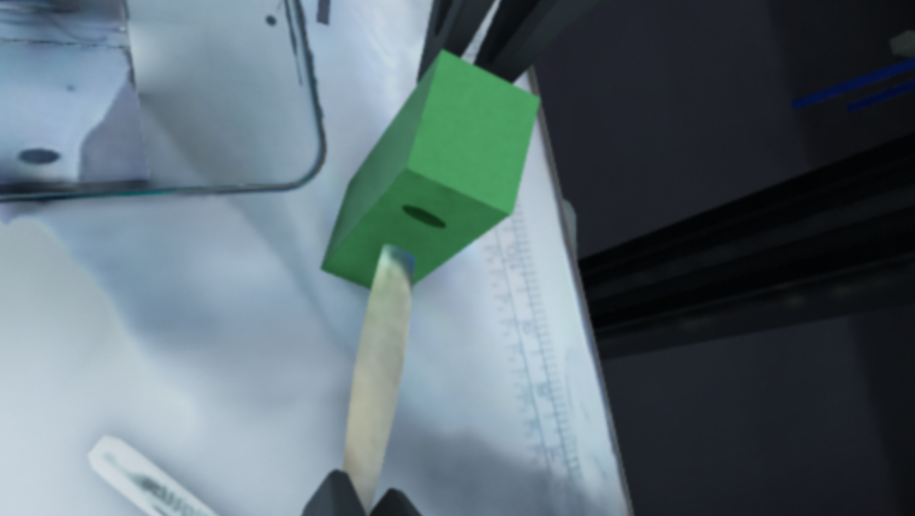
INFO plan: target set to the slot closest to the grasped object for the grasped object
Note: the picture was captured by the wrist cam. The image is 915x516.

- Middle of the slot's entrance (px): x=423, y=216
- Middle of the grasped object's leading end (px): x=399, y=252
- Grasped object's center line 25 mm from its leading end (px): x=385, y=331
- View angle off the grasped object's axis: 54°
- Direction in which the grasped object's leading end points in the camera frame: [0.15, -0.85, 0.50]
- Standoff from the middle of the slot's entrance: 10.1 mm
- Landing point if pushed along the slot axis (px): x=408, y=220
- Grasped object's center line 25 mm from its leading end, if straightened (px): x=374, y=337
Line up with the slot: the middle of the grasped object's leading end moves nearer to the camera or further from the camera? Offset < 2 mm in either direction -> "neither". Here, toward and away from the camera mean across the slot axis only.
Nearer
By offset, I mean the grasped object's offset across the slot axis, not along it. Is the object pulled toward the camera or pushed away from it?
pushed
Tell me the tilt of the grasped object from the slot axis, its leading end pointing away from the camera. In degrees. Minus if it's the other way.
12
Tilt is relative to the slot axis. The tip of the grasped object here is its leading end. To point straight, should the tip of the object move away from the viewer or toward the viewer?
toward
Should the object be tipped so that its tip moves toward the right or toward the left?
Its tip should move toward the right.
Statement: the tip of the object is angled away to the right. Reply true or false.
false
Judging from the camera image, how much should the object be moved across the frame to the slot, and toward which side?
3.7 mm toward the right
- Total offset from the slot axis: 5.8 mm
